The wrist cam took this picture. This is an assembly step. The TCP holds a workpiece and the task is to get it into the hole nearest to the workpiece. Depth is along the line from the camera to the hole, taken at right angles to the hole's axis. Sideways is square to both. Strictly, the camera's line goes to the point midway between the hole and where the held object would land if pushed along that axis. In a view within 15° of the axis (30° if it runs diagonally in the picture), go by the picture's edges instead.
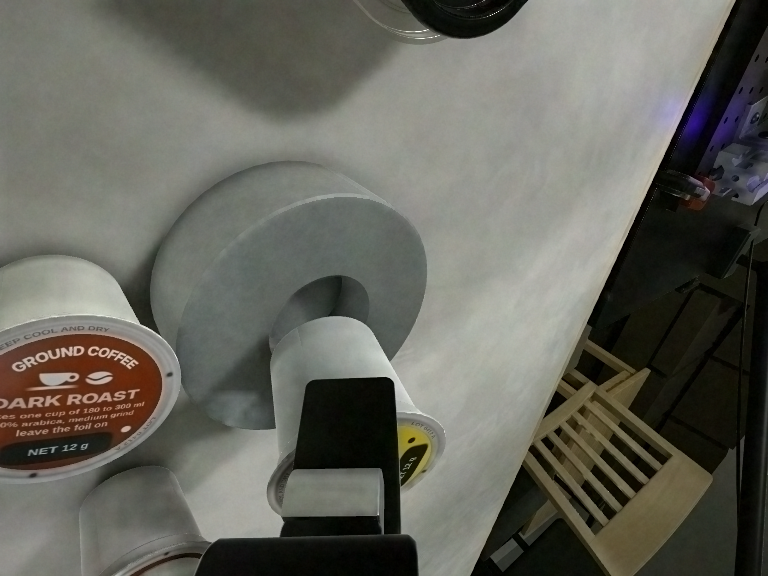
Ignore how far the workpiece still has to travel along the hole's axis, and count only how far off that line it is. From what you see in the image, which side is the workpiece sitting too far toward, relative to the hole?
The left

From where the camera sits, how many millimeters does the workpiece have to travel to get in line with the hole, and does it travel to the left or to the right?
6 mm, to the right

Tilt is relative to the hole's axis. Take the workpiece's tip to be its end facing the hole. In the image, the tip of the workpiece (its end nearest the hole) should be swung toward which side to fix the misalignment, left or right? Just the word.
left

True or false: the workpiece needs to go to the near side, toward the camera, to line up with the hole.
True

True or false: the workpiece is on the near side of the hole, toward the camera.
False

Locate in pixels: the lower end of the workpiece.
[324, 355]

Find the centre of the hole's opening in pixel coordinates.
[322, 324]

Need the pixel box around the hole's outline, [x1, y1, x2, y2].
[269, 275, 369, 370]

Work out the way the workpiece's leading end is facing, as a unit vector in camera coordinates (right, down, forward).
[-0.33, -0.61, 0.72]

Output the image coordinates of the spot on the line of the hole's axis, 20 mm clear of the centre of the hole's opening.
[351, 357]

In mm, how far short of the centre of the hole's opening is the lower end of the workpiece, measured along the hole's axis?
10 mm

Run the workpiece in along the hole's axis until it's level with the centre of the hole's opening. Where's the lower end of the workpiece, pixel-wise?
[310, 338]

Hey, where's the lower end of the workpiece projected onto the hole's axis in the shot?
[336, 340]
